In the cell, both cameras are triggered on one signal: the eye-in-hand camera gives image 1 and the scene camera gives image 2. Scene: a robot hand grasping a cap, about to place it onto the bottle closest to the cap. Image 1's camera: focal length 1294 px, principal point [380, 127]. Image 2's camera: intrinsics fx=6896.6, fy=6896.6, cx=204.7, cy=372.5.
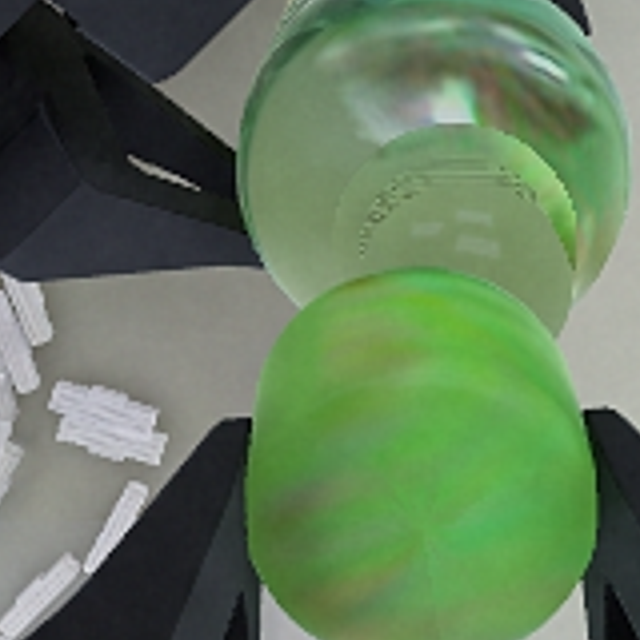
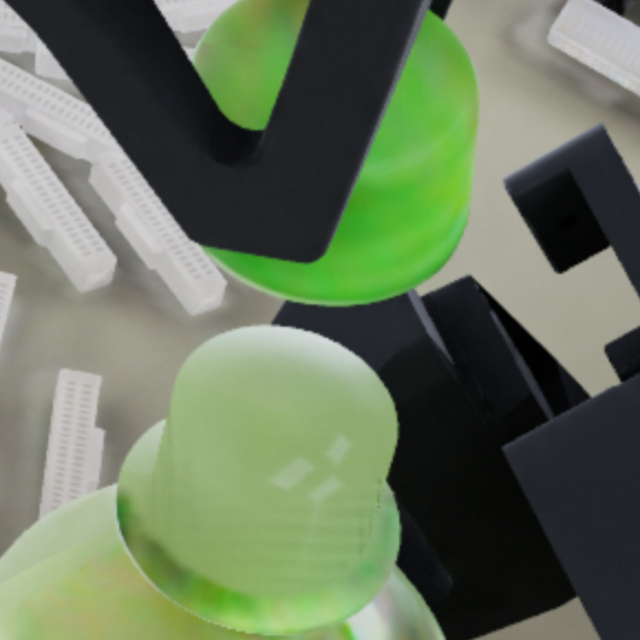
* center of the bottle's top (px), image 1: [466, 289]
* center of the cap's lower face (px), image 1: [414, 406]
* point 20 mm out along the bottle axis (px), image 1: [481, 354]
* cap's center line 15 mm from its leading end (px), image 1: [420, 498]
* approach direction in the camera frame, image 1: [-0.01, -0.20, 0.98]
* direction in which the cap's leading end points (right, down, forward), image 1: [-0.01, -0.31, 0.95]
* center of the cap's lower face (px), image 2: [323, 204]
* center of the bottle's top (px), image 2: [285, 412]
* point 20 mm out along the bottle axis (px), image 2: [322, 287]
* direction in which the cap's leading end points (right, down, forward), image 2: [-0.08, 0.69, 0.72]
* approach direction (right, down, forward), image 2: [-0.18, 0.65, 0.74]
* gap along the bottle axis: 24.4 mm
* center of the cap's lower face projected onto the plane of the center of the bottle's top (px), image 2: [278, 357]
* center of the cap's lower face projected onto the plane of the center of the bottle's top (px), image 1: [406, 319]
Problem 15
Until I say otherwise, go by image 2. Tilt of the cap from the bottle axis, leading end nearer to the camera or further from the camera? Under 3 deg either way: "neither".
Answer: neither
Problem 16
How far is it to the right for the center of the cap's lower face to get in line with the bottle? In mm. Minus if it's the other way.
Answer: 2.4
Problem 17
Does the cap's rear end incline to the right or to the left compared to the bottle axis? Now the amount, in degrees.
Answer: left, 6 deg
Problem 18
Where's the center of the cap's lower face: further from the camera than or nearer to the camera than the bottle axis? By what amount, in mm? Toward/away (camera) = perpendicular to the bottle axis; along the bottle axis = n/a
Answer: further, 7.2 mm
